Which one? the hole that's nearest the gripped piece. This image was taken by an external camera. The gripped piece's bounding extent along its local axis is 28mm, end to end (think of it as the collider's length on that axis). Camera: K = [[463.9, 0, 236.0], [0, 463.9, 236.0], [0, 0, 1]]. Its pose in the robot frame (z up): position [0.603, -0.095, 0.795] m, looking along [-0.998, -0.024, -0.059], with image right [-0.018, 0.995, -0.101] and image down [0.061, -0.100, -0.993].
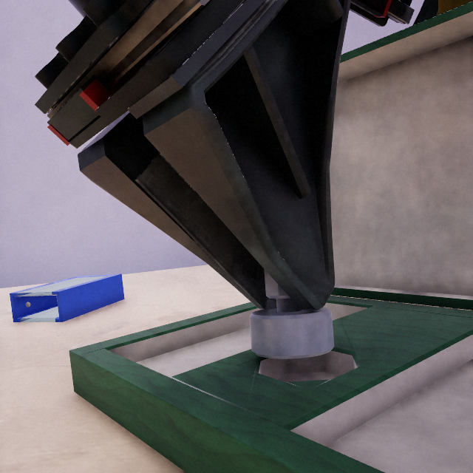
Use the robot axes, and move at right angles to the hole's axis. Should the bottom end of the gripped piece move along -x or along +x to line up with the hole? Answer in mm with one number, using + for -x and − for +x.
-5
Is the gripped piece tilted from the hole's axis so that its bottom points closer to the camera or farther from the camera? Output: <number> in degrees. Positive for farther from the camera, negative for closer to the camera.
-7
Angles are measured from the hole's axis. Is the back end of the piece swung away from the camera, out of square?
Yes
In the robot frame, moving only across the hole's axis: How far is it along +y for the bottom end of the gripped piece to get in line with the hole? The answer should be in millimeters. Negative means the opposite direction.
+3
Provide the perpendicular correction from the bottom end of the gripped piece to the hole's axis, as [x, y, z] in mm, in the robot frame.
[4.9, 3.4, 0.0]
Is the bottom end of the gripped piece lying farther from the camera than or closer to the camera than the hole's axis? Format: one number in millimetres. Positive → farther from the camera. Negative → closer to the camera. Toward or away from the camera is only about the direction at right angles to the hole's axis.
+5
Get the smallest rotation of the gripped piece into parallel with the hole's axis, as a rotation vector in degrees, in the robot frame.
[2, 7, 0]
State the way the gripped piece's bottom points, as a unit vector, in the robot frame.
[0.12, -0.03, -0.99]
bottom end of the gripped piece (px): (292, 350)
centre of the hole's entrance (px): (306, 361)
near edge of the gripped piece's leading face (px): (293, 359)
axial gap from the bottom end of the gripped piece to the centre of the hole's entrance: 2 mm
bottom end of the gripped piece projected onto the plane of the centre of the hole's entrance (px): (293, 357)
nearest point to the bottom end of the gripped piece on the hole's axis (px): (305, 354)
